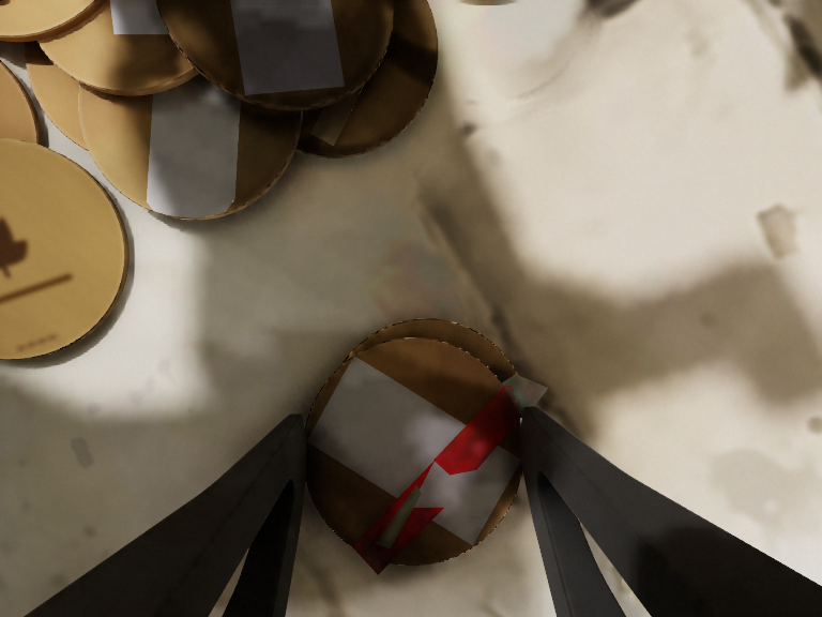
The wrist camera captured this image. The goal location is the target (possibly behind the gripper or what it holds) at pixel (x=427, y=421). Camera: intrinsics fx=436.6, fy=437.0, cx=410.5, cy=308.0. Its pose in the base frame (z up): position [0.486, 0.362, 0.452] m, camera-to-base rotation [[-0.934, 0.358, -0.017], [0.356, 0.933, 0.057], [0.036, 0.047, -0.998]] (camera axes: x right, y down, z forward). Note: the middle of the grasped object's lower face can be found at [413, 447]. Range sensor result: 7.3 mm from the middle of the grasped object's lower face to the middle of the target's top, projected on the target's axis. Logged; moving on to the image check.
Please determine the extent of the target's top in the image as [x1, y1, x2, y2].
[323, 318, 528, 521]
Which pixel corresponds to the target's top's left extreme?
[324, 439]
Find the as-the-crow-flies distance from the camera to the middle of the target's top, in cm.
12.3 cm
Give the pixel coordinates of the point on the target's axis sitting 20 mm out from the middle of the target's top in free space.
[433, 448]
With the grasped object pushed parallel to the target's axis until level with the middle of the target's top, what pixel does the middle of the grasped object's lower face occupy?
[412, 437]
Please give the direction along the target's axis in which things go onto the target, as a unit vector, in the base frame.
[0.00, 0.00, -1.00]
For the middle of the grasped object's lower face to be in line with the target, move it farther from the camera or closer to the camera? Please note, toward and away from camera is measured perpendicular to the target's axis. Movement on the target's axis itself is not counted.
closer
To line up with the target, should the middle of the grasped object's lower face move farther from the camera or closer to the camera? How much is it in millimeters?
closer, 3.7 mm
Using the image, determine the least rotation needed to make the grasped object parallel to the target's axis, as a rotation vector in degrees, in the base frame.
[-8, 3, 0]
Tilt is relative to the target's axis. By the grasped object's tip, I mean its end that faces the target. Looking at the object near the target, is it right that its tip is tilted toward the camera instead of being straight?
No
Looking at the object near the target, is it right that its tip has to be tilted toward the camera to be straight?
Yes
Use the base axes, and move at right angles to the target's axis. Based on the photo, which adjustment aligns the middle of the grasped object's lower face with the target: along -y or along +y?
-y
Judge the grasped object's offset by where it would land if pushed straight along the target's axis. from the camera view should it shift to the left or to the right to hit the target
to the right
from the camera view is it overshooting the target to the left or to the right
to the left
